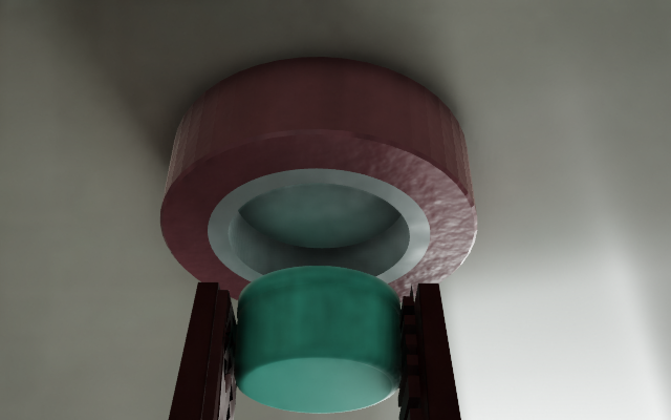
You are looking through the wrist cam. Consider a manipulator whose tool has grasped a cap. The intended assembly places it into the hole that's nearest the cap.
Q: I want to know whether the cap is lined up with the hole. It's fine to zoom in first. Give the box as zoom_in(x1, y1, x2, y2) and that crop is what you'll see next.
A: zoom_in(140, 110, 450, 420)
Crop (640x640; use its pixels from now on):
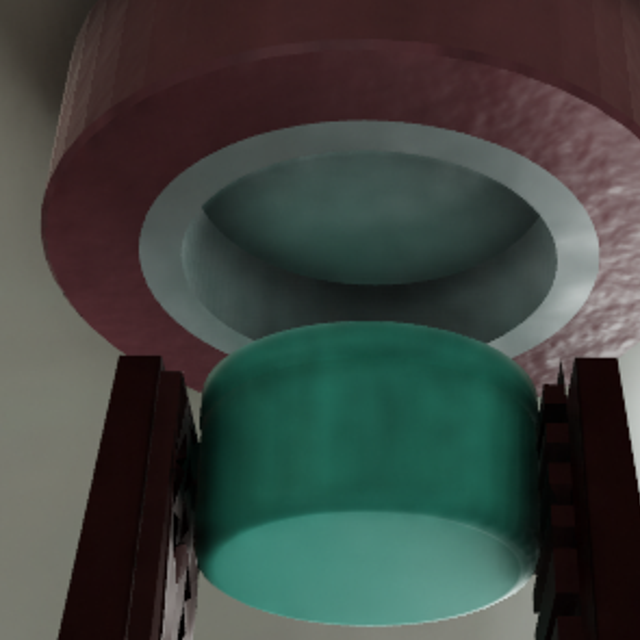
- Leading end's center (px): [369, 406]
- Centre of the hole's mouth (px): [369, 269]
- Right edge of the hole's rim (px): [556, 273]
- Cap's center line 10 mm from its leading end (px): [368, 500]
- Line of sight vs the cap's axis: 63 degrees
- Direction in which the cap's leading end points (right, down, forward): [0.00, -0.82, 0.57]
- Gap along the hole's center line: 8.8 mm
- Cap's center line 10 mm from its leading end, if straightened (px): [367, 498]
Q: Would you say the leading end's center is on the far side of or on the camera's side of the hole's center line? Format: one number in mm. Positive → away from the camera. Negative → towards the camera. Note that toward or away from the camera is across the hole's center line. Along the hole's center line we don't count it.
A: 11.1
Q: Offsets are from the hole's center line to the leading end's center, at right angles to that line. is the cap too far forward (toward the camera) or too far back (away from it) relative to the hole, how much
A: too far back, 11.1 mm
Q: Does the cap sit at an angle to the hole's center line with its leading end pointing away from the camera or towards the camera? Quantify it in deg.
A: 2 degrees towards
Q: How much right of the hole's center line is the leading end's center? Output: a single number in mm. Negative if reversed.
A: 0.3
